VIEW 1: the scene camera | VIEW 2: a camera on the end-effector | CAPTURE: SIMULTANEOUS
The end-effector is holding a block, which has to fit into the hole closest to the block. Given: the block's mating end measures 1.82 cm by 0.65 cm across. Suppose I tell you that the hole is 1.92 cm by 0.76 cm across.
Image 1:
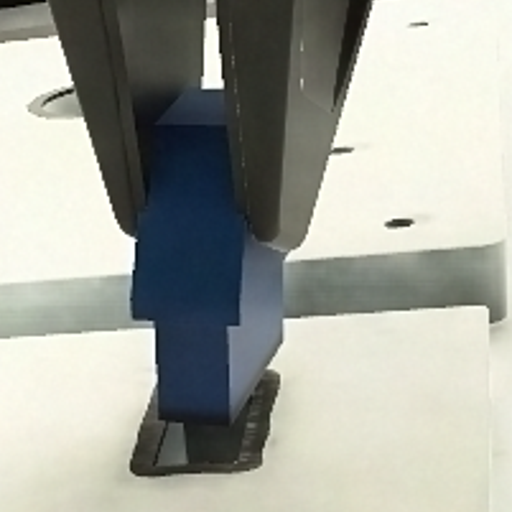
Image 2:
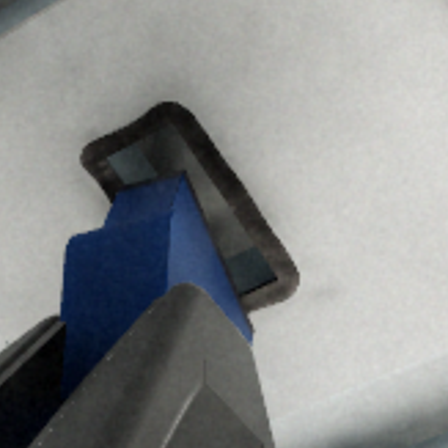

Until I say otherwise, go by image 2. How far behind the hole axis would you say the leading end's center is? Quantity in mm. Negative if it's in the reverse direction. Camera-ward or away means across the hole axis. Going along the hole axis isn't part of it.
+2.6
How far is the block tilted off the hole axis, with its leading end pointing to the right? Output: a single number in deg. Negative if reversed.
+4
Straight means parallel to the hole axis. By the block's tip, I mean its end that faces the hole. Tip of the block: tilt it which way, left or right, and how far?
4° to the left
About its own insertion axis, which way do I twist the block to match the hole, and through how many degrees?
Counterclockwise, through 10 degrees.
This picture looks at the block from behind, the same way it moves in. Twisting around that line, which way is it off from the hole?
Clockwise.
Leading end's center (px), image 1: [223, 379]
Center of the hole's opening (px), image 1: [206, 419]
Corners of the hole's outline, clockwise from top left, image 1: [177, 381], [258, 376], [238, 462], [151, 466]
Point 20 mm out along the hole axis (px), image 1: [186, 207]
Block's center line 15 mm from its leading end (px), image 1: [218, 222]
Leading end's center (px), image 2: [189, 261]
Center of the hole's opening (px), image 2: [193, 220]
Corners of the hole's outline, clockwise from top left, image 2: [102, 159], [172, 122], [280, 279], [212, 310]
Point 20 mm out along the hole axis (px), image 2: [171, 349]
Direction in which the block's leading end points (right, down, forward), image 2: [0.17, -0.53, 0.83]
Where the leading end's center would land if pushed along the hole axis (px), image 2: [191, 244]
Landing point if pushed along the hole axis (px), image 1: [226, 409]
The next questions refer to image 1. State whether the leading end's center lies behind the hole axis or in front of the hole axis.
Behind
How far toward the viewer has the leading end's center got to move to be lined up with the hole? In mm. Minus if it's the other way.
+1.9
